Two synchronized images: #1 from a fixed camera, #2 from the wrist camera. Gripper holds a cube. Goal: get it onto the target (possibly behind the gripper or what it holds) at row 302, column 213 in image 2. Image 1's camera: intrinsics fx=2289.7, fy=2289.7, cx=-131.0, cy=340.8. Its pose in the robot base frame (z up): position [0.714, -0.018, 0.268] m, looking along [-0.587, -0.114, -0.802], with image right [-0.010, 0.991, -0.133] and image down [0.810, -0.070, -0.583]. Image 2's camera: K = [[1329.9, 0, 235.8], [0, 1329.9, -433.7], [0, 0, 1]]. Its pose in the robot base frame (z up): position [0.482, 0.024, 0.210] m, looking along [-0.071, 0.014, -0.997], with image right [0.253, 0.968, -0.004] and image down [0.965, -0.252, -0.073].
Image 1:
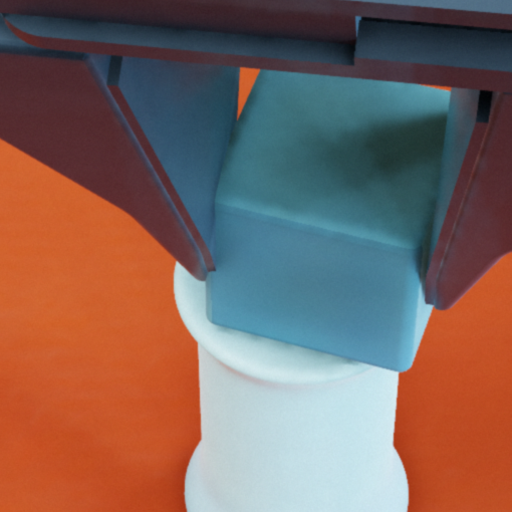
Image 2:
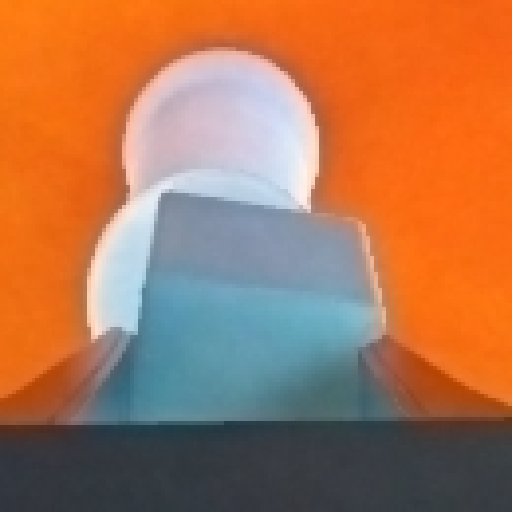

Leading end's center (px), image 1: (334, 276)
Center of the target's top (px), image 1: (300, 274)
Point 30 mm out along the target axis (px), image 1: (305, 102)
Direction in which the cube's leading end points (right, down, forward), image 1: [0.13, 0.60, 0.79]
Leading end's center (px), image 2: (247, 305)
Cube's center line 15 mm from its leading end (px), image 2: (248, 372)
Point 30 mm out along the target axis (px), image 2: (206, 459)
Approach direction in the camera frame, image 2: [0.00, 0.07, 1.00]
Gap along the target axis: 0.5 mm
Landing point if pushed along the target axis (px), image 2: (247, 303)
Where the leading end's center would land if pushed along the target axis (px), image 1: (334, 278)
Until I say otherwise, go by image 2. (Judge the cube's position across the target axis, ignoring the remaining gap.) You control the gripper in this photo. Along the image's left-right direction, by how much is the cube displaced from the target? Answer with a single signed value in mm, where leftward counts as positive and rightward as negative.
-3.9 mm
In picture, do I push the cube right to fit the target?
No
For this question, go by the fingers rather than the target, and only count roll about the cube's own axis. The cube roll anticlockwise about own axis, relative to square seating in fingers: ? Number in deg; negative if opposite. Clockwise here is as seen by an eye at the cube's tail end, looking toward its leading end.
-9
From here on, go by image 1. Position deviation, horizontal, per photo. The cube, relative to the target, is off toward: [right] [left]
Right
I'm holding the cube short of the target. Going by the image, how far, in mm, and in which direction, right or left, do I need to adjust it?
3.9 mm, left
